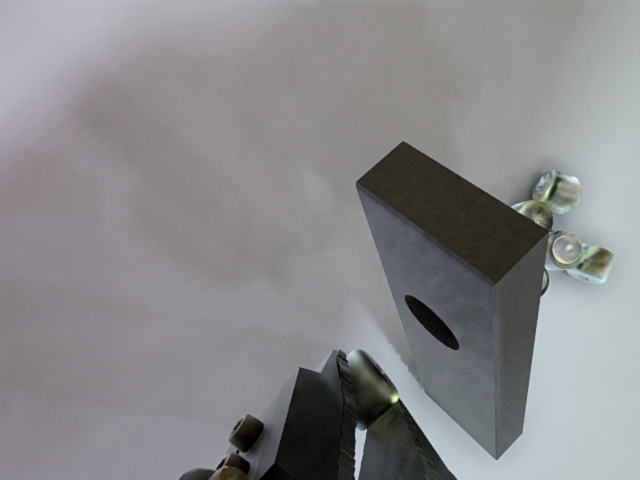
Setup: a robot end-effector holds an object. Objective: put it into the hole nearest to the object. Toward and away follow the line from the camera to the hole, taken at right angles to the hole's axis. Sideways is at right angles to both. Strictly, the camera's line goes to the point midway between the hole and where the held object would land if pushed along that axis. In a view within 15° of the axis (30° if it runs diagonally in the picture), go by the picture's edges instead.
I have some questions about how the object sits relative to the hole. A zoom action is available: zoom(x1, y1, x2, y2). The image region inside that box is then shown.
zoom(340, 220, 530, 410)
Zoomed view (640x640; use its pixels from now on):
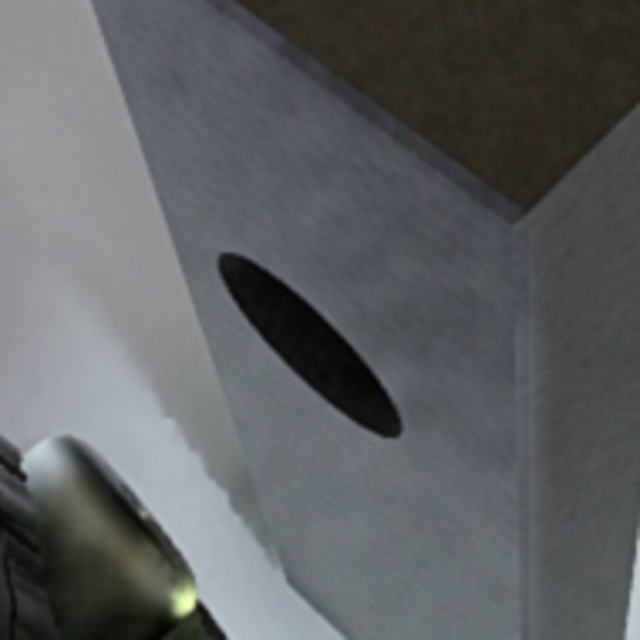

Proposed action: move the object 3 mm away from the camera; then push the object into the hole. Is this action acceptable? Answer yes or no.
No. Tilt the object's rear end 4.0° down in the image and 10.9° toward the camera, pivoting on its leading end. Then make that move, and push it straight in.

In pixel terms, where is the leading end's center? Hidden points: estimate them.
(139, 506)

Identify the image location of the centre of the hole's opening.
(307, 345)

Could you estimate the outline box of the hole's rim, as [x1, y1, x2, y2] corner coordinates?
[217, 252, 402, 438]

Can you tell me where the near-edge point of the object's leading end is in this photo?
(132, 510)

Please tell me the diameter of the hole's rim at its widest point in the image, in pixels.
255 px

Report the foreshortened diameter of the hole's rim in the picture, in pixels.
60 px

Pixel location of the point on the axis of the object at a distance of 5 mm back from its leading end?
(81, 554)

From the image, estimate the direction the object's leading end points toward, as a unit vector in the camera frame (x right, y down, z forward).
[0.76, -0.65, 0.00]

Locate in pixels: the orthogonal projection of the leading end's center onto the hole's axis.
(136, 511)

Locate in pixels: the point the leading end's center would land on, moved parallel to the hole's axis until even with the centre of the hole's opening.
(313, 336)

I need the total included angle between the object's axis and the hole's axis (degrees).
11.6°
